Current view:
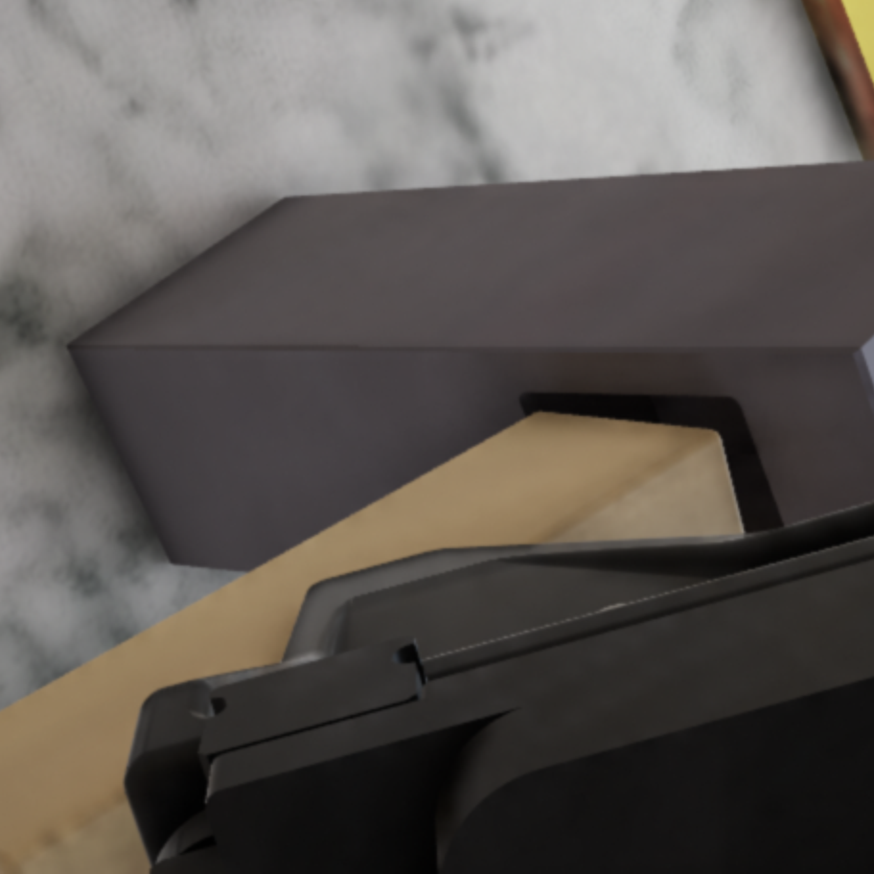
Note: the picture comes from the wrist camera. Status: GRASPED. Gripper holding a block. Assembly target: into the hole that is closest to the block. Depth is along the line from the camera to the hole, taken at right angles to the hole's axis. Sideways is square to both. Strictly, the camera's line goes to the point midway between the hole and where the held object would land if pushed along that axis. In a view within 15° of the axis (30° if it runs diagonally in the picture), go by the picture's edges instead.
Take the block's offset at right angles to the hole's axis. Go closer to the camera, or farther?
Farther.

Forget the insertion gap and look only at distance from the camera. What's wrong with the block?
Too close to the camera.

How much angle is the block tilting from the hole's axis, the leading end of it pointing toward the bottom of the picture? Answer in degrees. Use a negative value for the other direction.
9

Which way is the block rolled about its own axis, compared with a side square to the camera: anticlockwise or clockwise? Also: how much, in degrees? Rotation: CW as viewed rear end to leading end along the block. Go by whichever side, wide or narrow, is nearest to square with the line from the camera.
clockwise, 26°

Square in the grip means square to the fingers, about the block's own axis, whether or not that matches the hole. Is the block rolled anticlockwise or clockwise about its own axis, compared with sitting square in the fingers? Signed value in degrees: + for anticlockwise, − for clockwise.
0

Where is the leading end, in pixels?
(644, 486)

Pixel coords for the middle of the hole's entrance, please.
(651, 472)

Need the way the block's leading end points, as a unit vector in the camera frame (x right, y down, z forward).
[0.68, -0.37, 0.63]

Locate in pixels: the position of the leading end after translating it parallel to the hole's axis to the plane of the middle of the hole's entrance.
(665, 467)

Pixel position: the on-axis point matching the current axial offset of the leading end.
(631, 492)

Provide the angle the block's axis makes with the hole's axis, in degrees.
9°
